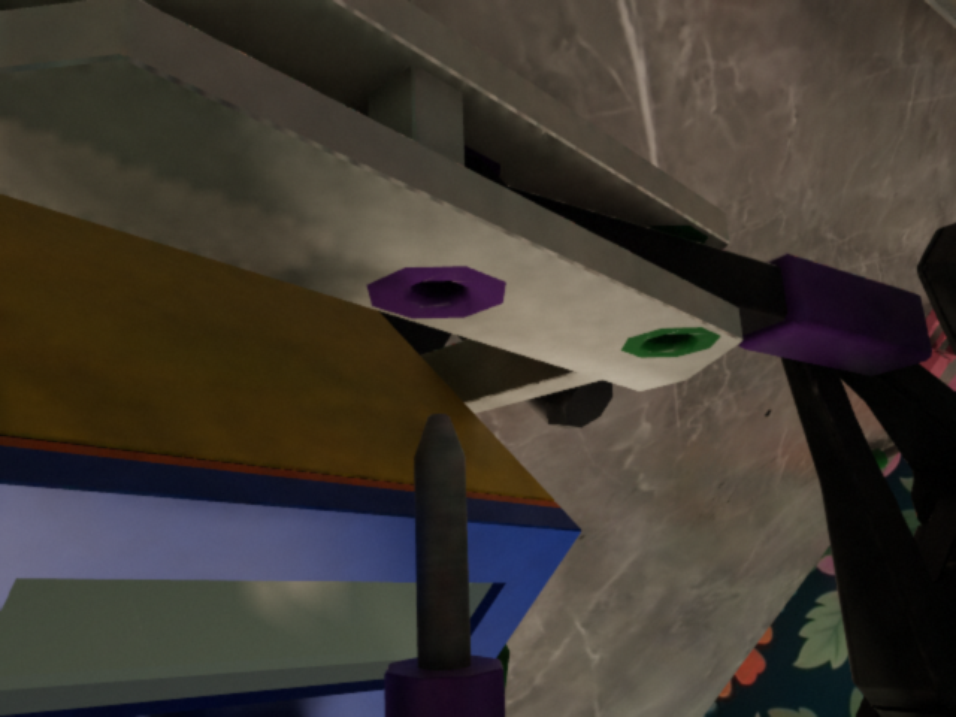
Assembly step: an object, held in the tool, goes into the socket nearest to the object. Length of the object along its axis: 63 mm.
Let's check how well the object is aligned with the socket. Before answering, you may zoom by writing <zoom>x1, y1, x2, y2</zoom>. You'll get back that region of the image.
<zoom>200, 120, 710, 630</zoom>
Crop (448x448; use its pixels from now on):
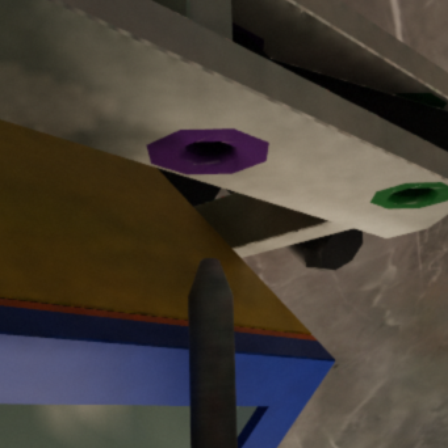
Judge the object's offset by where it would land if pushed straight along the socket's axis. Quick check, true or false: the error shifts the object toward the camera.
True
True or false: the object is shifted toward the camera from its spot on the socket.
True
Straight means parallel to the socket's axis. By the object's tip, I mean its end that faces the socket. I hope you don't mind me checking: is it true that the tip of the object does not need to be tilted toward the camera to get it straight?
Yes
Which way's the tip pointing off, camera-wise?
Toward the camera.
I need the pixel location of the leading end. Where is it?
[209, 258]
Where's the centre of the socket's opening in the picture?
[208, 153]
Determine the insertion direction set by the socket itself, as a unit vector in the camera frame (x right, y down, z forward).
[-0.03, -0.95, 0.30]
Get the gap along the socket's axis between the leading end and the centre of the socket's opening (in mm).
16
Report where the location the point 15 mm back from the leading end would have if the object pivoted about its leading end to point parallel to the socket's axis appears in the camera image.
[212, 372]
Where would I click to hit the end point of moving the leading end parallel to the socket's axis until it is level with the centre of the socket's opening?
[207, 148]
